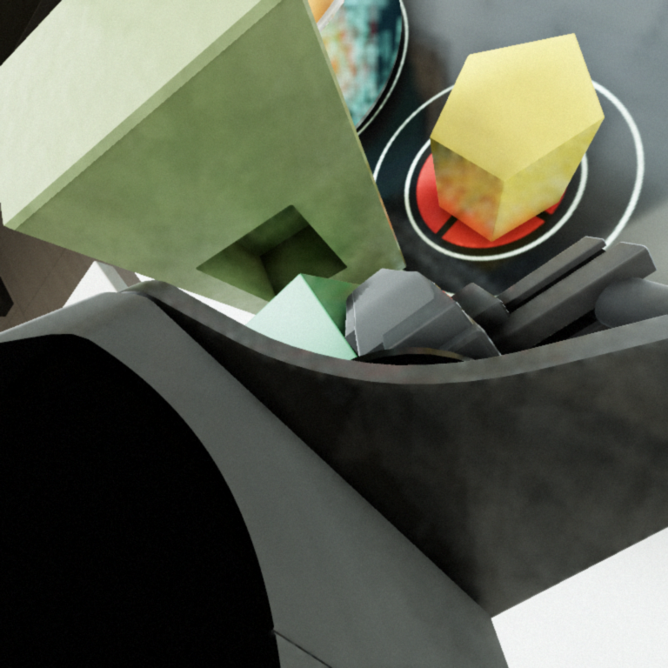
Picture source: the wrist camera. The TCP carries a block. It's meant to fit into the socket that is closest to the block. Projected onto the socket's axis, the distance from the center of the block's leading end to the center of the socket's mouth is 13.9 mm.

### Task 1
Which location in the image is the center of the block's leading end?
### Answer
(303, 309)
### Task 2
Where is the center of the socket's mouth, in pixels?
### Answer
(284, 267)
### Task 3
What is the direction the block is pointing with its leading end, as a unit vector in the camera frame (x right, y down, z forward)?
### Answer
[-0.55, -0.81, 0.18]
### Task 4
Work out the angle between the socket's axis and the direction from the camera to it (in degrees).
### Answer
60°
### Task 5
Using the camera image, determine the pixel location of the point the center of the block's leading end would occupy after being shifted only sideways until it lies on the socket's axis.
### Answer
(301, 309)
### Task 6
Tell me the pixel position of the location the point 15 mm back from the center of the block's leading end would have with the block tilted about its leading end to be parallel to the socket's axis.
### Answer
(324, 358)
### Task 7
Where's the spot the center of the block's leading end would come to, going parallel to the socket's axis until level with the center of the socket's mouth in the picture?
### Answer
(286, 267)
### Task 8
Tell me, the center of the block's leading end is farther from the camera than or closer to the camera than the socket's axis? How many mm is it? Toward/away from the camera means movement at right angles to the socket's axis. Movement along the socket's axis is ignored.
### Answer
0 mm
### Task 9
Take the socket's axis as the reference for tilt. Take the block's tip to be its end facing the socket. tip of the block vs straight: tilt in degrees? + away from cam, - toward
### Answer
-5°
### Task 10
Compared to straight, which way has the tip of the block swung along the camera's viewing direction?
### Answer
Toward the camera
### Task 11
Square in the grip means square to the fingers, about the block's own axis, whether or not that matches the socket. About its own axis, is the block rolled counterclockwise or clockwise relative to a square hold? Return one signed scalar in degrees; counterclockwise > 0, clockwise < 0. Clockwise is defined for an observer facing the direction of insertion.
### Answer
+7
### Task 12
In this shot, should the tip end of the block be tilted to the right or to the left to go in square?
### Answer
It should be tilted to the right.
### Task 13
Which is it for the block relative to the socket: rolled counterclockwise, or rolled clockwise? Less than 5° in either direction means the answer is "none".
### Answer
Counterclockwise
